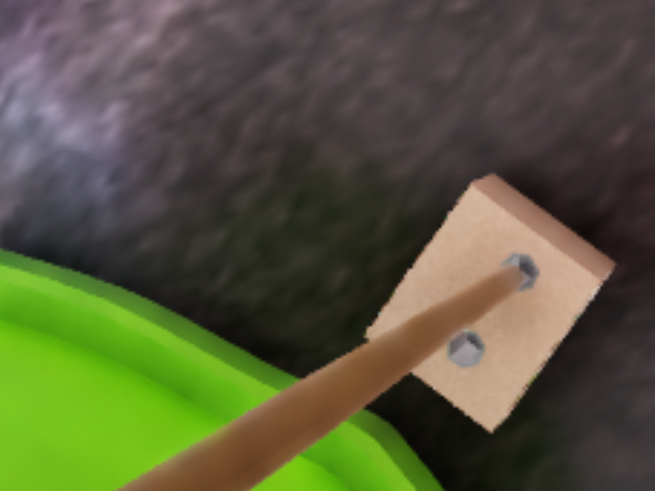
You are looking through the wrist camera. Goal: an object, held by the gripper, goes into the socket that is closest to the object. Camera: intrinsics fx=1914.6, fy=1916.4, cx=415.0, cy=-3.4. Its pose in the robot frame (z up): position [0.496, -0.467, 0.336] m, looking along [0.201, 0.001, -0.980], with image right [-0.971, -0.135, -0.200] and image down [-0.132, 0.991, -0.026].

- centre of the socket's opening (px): (519,272)
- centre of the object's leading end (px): (510,277)
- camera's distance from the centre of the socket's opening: 31.7 cm
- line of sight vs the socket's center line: 11 degrees
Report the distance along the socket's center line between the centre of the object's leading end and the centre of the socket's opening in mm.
Can't tell exactly when looking along the axis: probably 0 to 16 mm. A side view would settle it.
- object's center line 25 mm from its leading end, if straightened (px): (485,296)
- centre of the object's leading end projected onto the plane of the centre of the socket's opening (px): (511,277)
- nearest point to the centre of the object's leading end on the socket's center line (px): (518,272)
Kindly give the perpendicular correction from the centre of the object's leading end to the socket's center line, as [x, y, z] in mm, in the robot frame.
[-1.2, -1.0, 0.0]
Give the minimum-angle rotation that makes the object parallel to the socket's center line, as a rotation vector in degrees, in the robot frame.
[2, -3, 0]
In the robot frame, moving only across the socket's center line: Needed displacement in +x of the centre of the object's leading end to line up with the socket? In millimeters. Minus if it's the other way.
-1
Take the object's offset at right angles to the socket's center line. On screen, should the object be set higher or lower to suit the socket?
higher
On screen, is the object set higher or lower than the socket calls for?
lower
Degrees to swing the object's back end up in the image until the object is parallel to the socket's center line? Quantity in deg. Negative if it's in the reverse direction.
1
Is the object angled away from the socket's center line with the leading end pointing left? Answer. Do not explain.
no
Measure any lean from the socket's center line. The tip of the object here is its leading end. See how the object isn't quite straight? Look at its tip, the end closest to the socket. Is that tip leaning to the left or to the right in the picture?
Right
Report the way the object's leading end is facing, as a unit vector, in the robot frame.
[-0.06, -0.03, -1.00]
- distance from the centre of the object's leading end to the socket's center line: 2 mm
